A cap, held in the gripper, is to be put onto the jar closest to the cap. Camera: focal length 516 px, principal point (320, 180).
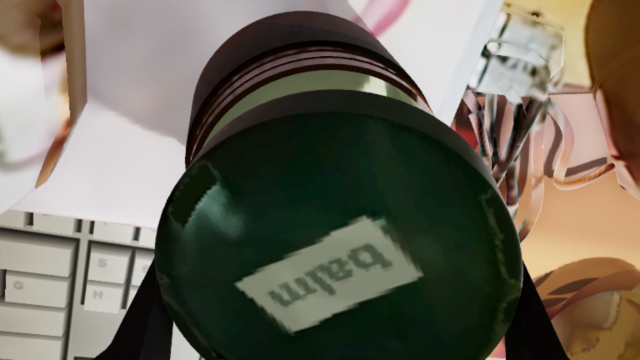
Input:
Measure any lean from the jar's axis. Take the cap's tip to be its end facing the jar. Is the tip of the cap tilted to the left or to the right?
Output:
The tip is tilted to the right.
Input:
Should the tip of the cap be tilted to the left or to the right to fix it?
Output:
The tip should be tilted to the left.
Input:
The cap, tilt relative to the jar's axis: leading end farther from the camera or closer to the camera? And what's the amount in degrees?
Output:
8° farther
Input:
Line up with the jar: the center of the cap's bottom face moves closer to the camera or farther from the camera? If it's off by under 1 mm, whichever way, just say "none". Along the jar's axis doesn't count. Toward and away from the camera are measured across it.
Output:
closer
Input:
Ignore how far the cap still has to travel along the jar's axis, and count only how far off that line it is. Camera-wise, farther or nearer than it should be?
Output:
Farther
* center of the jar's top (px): (322, 191)
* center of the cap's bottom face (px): (337, 248)
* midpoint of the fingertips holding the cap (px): (335, 216)
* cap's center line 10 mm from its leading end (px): (334, 272)
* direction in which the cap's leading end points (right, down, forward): [0.09, -0.45, 0.89]
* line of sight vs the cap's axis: 35°
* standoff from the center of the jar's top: 21 mm
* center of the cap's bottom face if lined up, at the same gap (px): (336, 237)
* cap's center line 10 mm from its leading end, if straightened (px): (344, 275)
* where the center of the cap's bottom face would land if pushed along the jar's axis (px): (323, 201)
